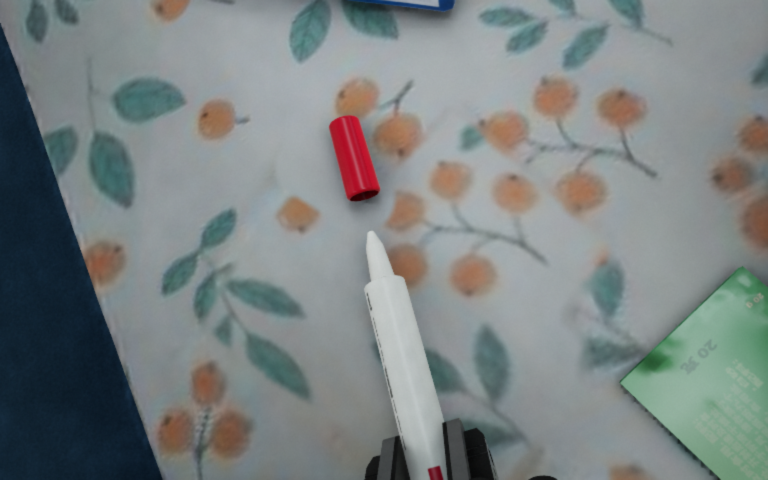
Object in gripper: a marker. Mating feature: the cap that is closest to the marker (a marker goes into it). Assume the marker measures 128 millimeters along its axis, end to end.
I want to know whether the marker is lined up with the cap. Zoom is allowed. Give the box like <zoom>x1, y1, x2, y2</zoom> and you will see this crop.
<zoom>290, 140, 430, 280</zoom>
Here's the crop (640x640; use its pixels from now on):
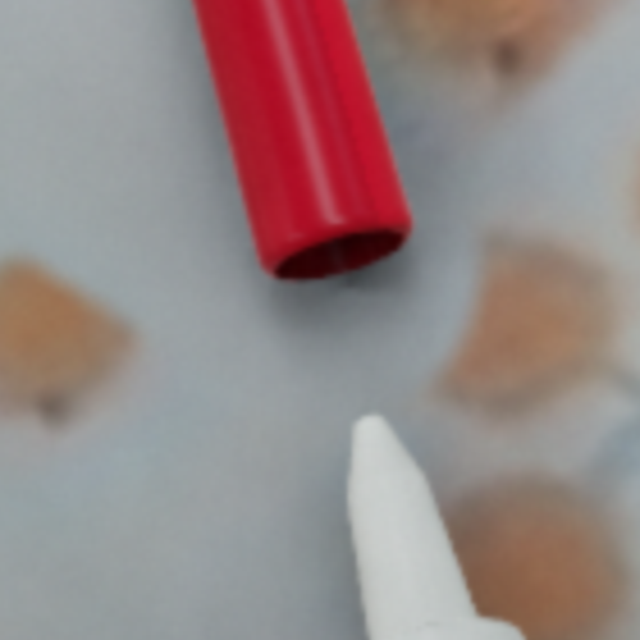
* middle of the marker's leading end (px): (369, 421)
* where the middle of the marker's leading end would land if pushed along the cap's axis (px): (321, 253)
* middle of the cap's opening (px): (339, 255)
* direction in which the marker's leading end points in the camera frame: [-0.24, -0.87, 0.44]
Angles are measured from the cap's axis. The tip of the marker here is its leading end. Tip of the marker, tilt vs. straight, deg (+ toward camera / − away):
-16°
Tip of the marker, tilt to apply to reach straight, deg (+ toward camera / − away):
16°
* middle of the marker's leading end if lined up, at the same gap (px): (386, 421)
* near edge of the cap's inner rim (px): (334, 237)
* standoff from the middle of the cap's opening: 18 mm
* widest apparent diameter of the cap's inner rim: 135 px
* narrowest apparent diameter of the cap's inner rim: 36 px
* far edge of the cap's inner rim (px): (344, 272)
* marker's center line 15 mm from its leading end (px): (404, 555)
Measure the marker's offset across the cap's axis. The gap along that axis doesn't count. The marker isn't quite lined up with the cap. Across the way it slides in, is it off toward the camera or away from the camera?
toward
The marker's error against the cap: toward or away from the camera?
Toward
